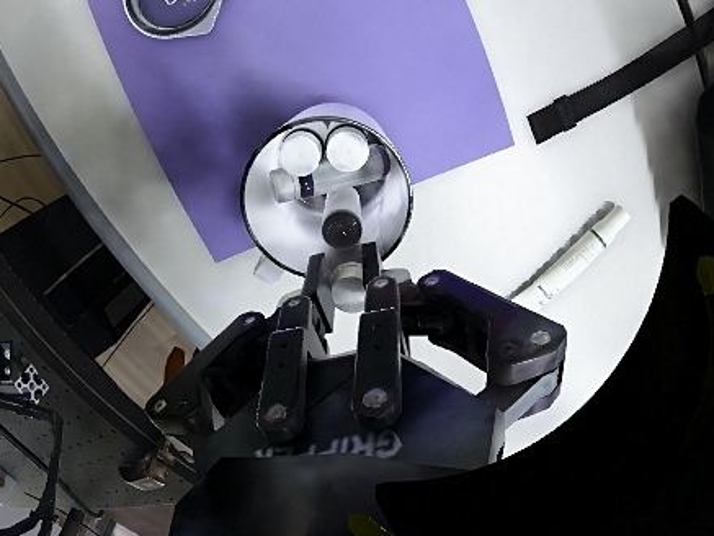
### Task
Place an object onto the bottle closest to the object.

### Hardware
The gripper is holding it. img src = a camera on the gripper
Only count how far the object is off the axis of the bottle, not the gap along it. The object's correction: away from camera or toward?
Toward the camera.

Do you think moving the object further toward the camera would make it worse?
No

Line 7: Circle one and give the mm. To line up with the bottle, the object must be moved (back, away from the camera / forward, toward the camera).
Forward, toward the camera, 10.3 mm

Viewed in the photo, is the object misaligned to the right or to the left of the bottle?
Right

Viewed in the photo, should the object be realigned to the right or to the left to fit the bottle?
Left
